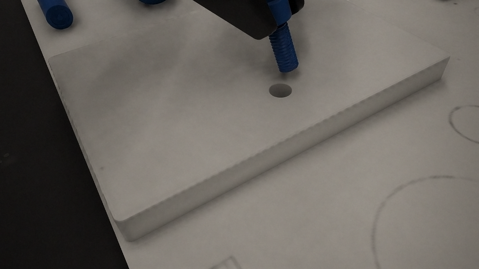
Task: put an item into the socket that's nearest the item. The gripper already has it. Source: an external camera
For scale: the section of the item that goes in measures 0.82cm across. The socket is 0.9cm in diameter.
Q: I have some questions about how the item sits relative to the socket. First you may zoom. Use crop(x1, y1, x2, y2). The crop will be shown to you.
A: crop(240, 0, 370, 130)
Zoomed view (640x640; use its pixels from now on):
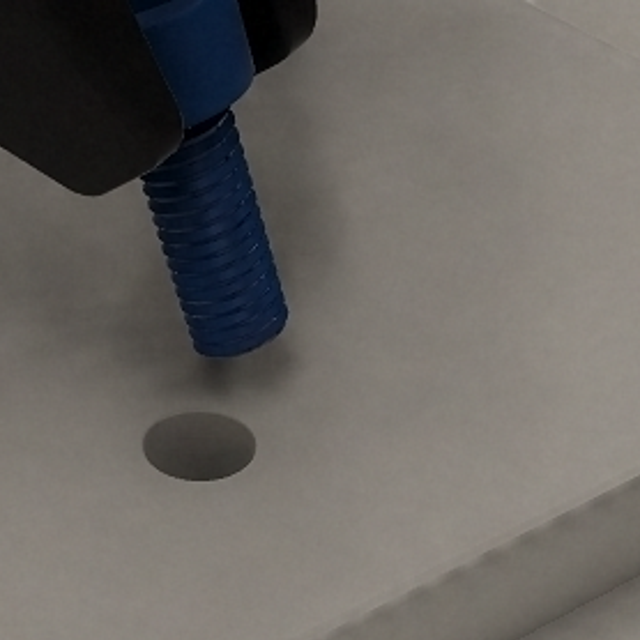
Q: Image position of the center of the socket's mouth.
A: (199, 443)
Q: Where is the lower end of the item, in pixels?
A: (241, 333)
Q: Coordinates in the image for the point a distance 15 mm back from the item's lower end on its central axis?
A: (193, 166)
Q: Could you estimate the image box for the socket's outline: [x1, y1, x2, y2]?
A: [143, 409, 255, 479]
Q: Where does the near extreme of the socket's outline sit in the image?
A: (196, 479)
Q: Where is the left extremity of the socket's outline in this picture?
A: (143, 441)
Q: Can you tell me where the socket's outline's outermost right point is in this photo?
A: (255, 445)
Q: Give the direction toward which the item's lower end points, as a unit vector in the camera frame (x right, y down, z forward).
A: [0.33, 0.74, 0.58]
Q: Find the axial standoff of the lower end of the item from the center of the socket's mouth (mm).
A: 5.5
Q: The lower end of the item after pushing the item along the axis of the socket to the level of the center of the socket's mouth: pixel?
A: (238, 387)
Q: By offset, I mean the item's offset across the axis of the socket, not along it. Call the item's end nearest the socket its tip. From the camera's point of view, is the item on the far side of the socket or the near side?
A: The far side
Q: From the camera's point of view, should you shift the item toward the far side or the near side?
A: The near side
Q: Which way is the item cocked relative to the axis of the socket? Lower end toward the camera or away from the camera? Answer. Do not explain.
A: Toward
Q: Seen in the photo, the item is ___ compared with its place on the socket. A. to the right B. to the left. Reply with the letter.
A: A
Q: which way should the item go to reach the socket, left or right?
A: left
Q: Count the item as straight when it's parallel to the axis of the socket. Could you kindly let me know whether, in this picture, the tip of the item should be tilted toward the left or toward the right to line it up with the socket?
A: The tip should be tilted toward the left.
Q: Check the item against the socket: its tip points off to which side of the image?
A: Right
